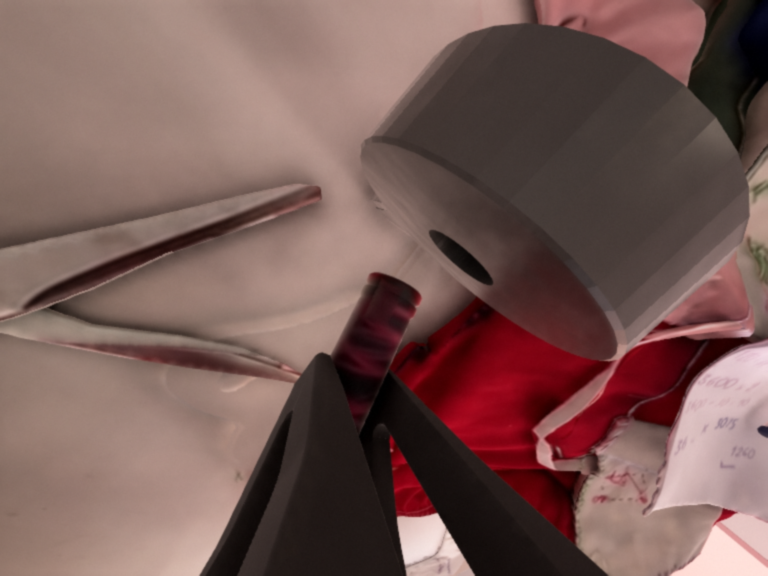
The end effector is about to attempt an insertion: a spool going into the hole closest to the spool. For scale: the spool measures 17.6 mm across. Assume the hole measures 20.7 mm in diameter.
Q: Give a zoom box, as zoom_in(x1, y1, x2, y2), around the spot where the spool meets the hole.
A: zoom_in(250, 160, 520, 430)
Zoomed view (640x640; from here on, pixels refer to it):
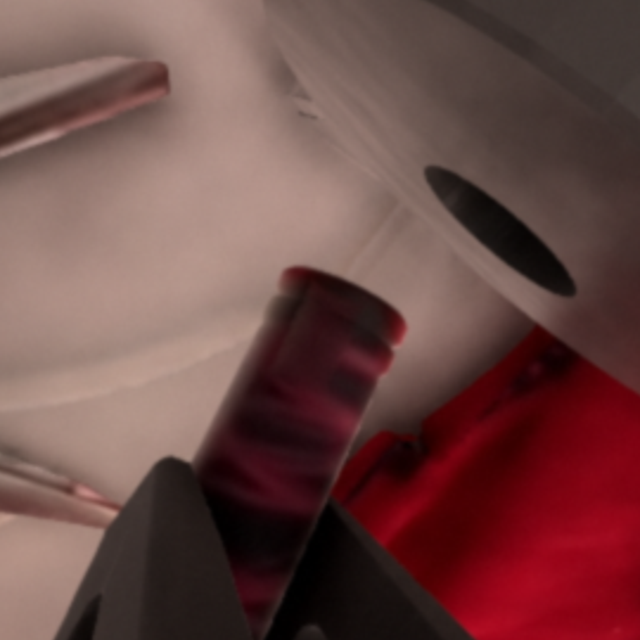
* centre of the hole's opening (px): (495, 232)
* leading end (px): (347, 294)
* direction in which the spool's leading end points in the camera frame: [0.43, -0.89, 0.15]
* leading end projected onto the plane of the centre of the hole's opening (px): (435, 199)
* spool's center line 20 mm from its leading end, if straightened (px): (244, 405)
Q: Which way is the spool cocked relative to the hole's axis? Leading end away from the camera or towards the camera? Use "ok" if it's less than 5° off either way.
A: away
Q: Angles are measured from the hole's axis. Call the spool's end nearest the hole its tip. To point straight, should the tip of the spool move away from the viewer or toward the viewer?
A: toward
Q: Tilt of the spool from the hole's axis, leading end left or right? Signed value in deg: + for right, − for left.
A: -18
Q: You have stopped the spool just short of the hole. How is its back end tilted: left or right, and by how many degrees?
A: Right, 18°
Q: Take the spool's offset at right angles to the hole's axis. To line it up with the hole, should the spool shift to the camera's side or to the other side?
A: the camera's side
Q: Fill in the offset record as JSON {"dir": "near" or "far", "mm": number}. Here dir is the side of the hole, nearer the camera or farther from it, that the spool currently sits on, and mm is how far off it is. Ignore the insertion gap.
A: {"dir": "far", "mm": 8}
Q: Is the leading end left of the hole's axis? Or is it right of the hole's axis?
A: left
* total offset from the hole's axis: 11 mm
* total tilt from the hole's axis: 22°
